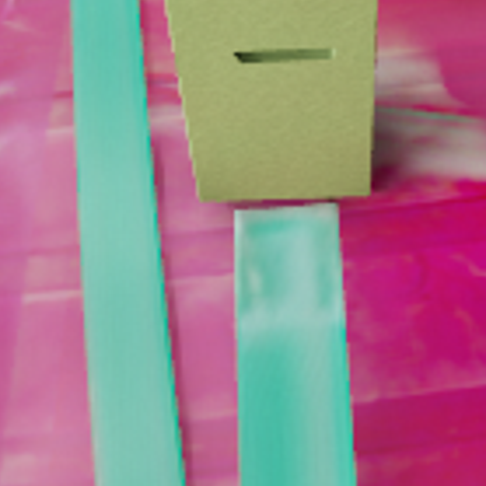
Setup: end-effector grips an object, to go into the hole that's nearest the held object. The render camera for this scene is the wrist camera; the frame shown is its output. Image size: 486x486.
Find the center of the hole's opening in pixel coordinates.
(286, 55)
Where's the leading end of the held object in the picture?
(285, 205)
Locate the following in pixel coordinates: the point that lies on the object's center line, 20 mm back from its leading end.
(289, 327)
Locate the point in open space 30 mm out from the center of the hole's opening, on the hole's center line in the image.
(288, 206)
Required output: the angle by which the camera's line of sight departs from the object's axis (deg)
60
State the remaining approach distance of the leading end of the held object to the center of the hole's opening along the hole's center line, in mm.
29.0 mm
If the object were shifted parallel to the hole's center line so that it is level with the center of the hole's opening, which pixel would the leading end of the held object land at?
(283, 60)
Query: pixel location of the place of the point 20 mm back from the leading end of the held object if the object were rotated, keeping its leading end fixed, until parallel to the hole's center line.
(288, 323)
